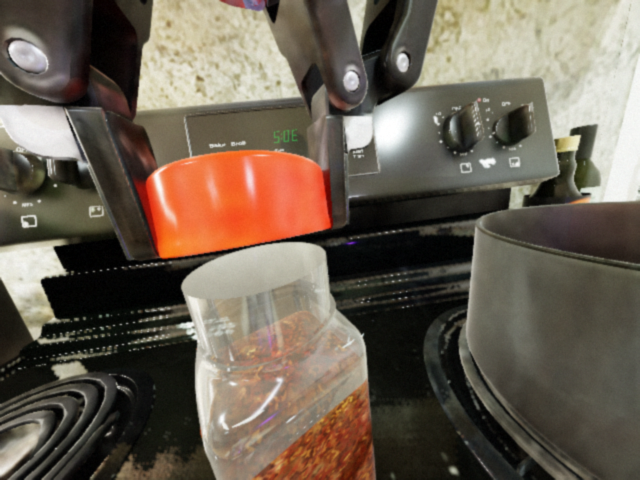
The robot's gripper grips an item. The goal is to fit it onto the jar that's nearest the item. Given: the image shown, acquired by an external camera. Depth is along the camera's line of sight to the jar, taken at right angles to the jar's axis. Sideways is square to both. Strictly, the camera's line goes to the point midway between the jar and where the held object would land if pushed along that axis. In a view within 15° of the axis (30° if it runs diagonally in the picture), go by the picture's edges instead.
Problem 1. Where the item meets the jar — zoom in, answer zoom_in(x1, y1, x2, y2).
zoom_in(80, 100, 370, 390)
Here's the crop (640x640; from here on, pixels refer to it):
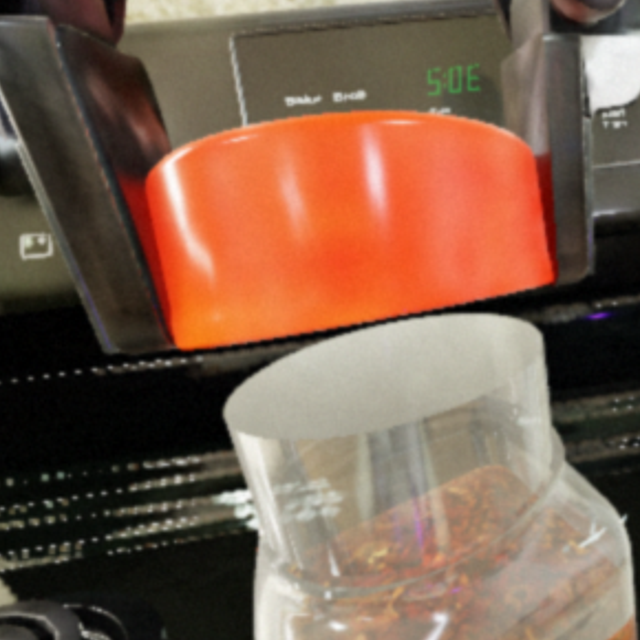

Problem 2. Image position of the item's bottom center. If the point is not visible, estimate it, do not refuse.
(389, 311)

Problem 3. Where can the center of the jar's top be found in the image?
(397, 356)

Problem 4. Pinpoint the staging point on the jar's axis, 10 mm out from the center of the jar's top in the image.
(385, 299)

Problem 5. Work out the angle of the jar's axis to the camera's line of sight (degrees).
72 deg

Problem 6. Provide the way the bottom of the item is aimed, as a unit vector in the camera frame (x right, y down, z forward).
[0.16, 0.98, 0.08]

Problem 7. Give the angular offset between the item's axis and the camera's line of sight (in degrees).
88 deg

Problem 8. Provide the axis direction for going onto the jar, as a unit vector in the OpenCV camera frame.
[0.12, 0.96, 0.25]

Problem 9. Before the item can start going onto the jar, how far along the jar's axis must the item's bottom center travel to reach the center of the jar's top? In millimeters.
7.8 mm

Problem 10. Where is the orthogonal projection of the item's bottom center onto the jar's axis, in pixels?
(388, 312)

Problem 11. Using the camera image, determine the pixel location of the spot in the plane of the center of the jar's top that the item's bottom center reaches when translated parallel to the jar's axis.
(398, 355)

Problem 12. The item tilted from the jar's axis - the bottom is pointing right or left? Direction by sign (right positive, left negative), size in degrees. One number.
-1

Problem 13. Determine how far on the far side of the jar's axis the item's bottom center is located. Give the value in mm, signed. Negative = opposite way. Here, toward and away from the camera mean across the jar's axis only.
0.1

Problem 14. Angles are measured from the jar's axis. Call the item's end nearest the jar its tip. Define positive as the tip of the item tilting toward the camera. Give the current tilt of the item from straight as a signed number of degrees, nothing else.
11
